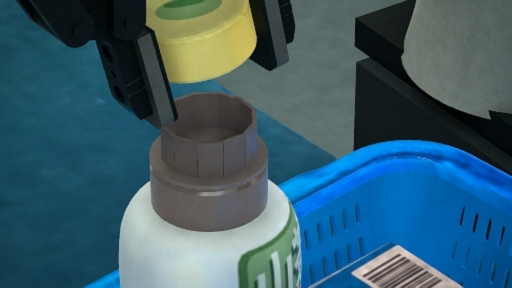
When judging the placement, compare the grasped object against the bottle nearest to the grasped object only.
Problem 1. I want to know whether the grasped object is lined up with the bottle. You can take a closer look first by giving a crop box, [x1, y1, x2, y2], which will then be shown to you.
[50, 0, 310, 260]
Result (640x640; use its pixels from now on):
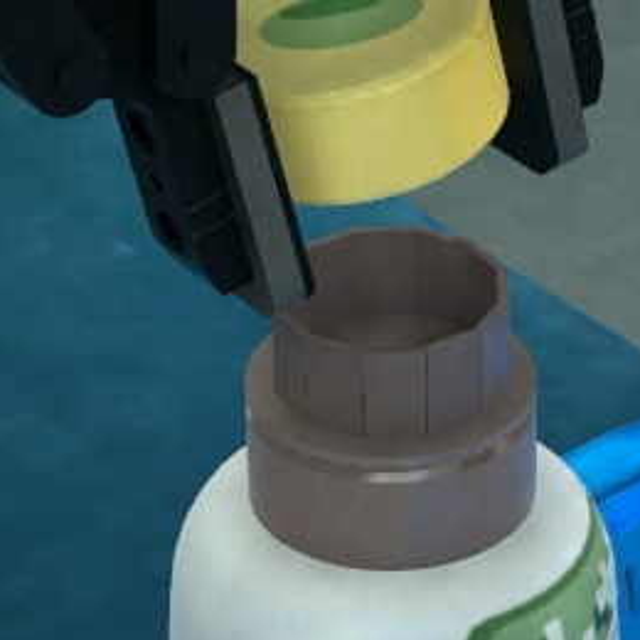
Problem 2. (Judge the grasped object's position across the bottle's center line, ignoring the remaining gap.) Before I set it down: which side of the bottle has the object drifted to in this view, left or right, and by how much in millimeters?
Left, 2.7 millimeters
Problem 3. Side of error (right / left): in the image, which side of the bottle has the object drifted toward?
Left
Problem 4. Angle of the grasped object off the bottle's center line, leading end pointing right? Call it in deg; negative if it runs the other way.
11
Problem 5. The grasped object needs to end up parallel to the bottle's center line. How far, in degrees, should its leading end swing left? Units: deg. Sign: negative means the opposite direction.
11
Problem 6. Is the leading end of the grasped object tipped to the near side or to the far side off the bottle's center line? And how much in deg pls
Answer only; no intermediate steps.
far side, 1 degree
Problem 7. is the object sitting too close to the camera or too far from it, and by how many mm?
too close to the camera, 2.0 mm
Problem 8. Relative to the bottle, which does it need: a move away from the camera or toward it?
away
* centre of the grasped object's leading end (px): [367, 128]
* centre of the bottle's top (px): [390, 288]
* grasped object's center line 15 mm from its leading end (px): [345, 36]
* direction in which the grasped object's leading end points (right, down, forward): [0.19, 0.81, 0.55]
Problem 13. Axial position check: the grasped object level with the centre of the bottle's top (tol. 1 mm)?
no
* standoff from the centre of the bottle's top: 27.3 mm
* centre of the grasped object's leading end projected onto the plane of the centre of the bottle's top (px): [370, 295]
